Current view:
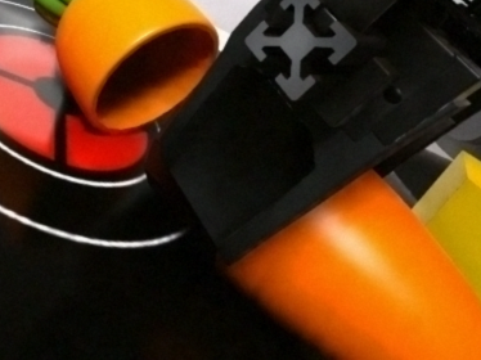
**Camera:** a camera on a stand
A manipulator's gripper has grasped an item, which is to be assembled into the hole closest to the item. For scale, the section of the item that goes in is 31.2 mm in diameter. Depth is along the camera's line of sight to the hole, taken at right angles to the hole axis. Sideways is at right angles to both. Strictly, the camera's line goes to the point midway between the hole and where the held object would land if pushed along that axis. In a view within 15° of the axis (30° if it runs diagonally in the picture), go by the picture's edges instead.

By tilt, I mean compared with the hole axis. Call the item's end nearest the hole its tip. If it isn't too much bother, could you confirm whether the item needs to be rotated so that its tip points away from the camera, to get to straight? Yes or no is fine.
No
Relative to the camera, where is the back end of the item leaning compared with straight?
Toward the camera
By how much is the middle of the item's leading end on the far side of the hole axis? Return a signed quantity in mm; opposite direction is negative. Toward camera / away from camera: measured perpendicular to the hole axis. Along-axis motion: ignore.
+4.3
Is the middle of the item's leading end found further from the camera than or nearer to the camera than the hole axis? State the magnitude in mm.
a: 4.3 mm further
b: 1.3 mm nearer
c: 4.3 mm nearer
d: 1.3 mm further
a
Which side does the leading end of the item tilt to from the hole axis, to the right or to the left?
Left
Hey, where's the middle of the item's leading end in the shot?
(195, 129)
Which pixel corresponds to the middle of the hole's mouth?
(157, 80)
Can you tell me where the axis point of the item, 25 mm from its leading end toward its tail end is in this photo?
(282, 206)
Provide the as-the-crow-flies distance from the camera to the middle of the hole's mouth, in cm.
13.2 cm
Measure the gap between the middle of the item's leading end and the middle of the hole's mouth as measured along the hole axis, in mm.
13.9
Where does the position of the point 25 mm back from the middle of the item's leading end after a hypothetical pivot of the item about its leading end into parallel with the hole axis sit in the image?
(266, 223)
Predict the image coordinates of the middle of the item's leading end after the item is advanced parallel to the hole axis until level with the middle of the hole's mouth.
(163, 86)
